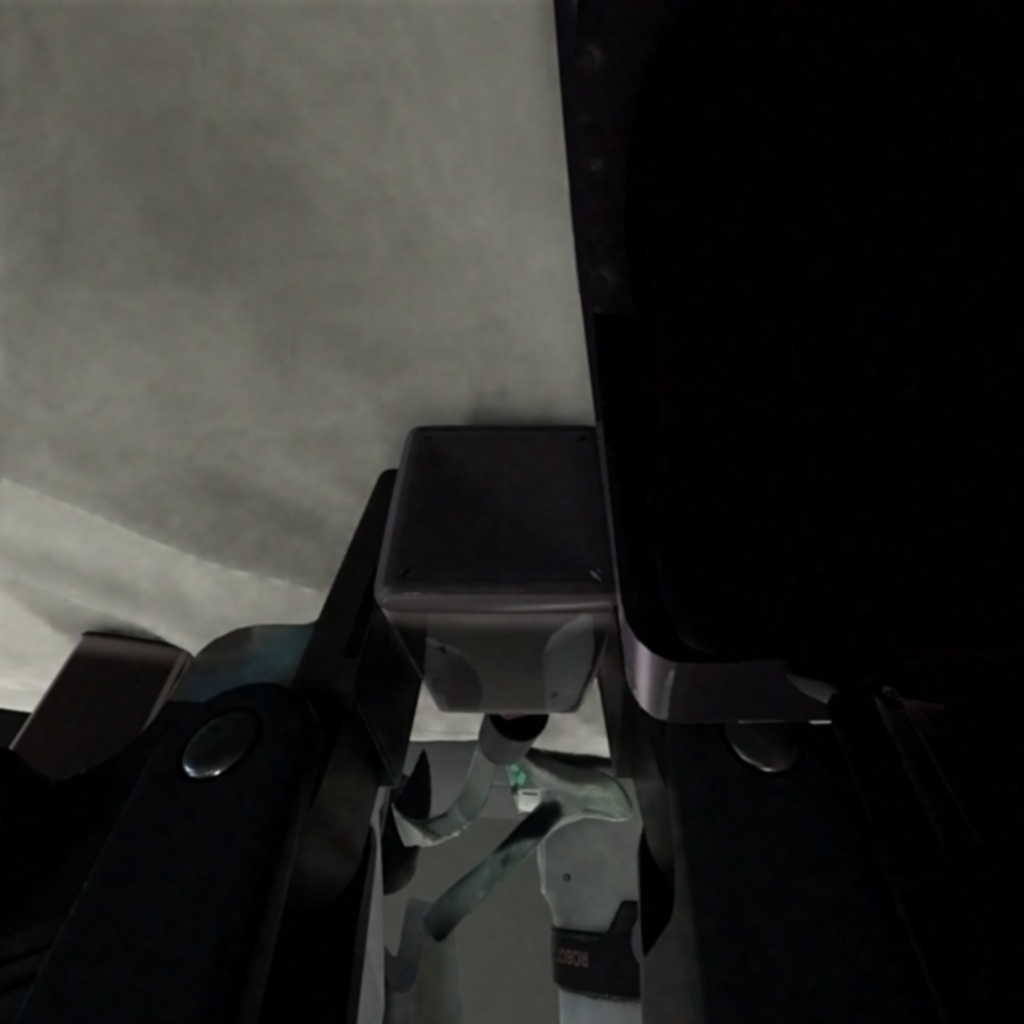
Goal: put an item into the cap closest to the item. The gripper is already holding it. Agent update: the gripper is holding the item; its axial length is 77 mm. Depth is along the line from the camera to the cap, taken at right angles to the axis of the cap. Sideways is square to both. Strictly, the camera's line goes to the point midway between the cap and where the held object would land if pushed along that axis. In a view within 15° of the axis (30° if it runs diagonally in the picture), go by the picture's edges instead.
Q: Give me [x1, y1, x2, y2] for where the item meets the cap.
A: [450, 610, 630, 790]
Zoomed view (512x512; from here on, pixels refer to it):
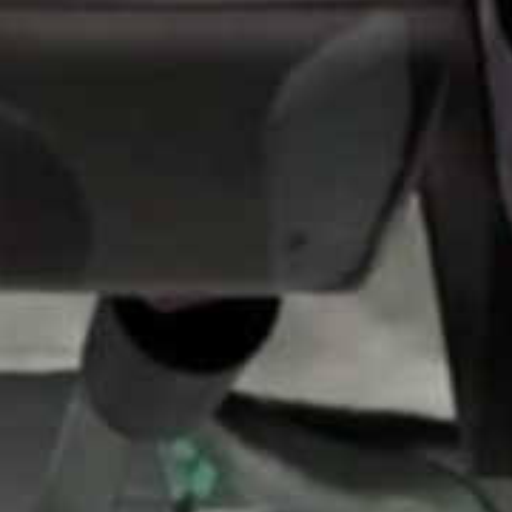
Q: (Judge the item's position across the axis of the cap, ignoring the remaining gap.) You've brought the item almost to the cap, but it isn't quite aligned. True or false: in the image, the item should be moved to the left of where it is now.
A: False
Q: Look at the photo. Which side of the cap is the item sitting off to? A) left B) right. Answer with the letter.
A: A
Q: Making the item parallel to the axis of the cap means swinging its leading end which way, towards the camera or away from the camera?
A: towards
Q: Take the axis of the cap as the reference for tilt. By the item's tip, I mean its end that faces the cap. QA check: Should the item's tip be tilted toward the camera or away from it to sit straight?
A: The tip should be tilted 5° toward the camera.
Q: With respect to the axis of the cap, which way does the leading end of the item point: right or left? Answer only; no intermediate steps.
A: right
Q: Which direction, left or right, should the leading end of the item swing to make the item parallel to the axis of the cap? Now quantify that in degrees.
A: left, 7°
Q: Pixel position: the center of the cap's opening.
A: (196, 278)
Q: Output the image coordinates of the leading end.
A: (174, 234)
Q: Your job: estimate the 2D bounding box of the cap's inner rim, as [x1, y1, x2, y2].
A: [123, 203, 269, 359]
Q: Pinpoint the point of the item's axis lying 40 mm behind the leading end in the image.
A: (168, 49)
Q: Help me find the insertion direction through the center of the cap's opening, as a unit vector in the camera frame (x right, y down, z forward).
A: [-0.14, 0.61, 0.78]
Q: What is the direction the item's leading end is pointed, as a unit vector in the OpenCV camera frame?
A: [0.01, 0.60, 0.80]
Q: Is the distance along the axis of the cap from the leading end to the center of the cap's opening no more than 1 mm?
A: no
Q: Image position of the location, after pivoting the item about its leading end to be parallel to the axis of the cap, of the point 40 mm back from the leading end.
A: (260, 40)
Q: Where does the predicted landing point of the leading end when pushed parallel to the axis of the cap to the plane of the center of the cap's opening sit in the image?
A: (156, 277)
